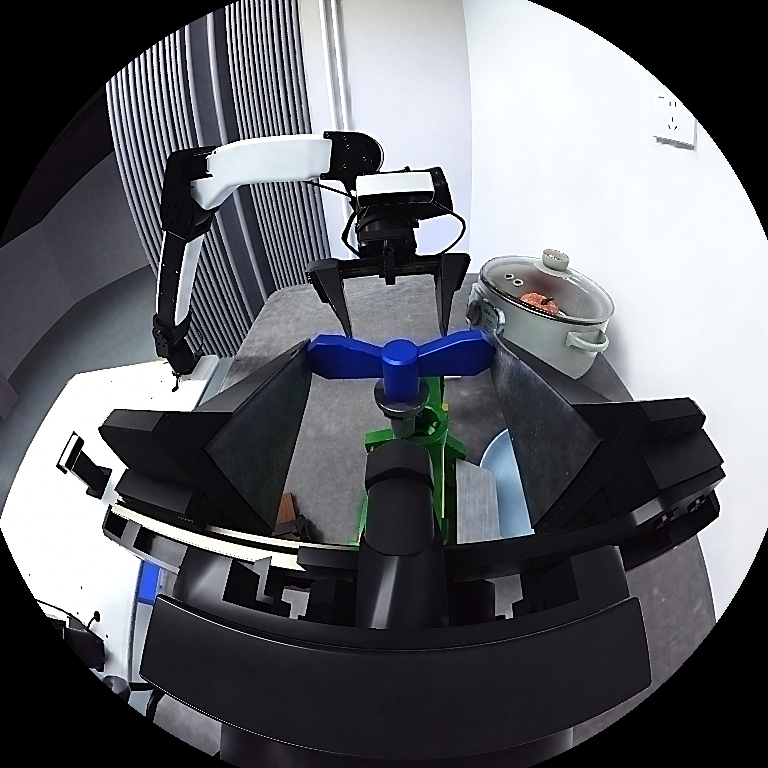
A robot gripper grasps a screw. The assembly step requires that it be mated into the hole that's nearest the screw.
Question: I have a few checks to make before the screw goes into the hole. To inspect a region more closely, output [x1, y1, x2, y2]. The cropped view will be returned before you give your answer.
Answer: [340, 360, 470, 490]
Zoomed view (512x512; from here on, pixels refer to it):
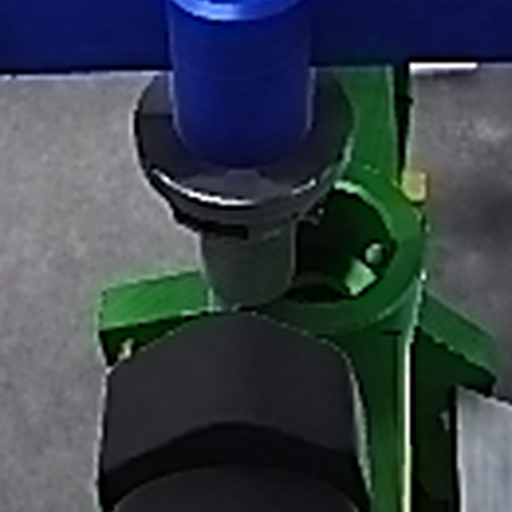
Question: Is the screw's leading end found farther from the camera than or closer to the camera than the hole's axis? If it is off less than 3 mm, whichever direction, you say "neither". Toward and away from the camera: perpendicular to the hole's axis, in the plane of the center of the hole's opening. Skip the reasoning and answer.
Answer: closer
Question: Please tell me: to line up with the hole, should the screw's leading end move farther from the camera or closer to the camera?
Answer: farther
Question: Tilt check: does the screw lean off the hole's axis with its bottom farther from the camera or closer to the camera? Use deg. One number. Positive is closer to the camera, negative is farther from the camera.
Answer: -1
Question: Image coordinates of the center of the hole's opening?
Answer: (316, 238)
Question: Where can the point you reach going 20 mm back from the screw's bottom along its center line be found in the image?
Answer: (245, 176)
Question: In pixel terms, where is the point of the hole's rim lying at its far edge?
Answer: (315, 180)
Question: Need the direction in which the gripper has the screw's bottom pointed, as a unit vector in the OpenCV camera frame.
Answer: [0.07, 0.69, 0.72]
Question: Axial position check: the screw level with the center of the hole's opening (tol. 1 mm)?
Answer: yes
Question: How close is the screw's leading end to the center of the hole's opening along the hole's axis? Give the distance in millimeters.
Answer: 1 mm
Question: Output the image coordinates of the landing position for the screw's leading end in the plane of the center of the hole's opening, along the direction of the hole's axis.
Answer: (248, 276)
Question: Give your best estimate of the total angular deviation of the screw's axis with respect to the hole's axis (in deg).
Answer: 1
